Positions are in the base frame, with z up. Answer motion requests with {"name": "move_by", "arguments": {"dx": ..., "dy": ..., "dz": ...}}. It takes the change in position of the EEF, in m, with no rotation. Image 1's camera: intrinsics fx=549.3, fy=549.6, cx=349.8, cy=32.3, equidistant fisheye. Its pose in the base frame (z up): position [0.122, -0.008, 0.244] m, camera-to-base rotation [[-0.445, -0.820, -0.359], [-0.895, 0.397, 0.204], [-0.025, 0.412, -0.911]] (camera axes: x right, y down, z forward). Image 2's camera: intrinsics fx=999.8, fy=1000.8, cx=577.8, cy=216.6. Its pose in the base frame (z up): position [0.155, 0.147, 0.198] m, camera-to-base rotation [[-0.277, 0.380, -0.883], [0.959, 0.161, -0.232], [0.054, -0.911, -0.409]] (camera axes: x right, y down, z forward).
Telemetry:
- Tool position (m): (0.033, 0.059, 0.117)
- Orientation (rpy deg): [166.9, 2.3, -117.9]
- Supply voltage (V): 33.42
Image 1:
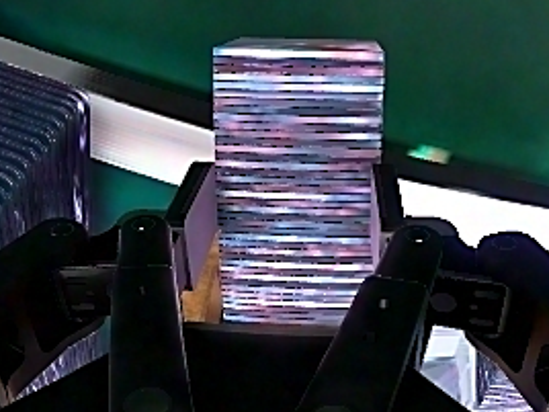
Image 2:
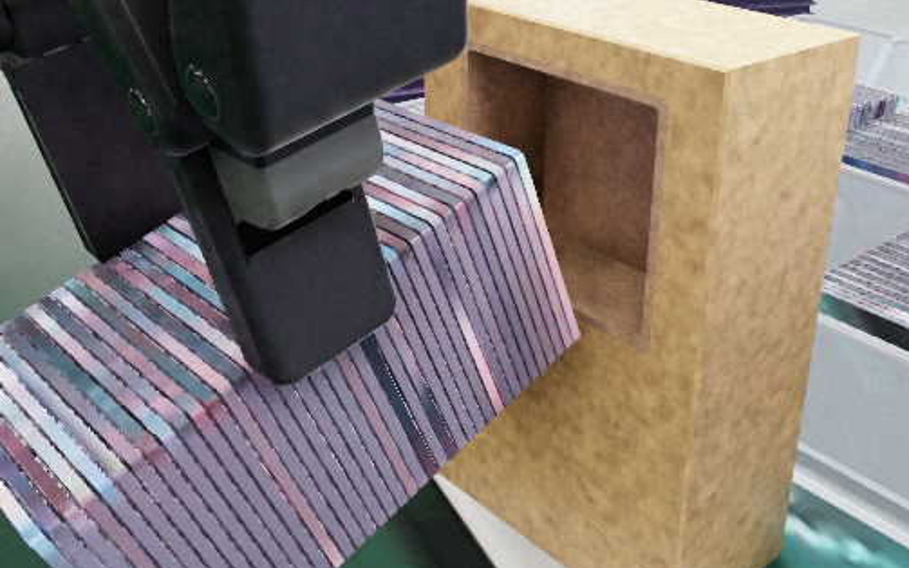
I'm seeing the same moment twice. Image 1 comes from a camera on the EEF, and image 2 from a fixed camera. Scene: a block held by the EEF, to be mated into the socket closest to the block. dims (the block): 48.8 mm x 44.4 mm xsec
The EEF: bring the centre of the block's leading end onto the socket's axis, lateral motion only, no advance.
{"name": "move_by", "arguments": {"dx": 0.005, "dy": 0.010, "dz": 0.005}}
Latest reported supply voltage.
33.42 V
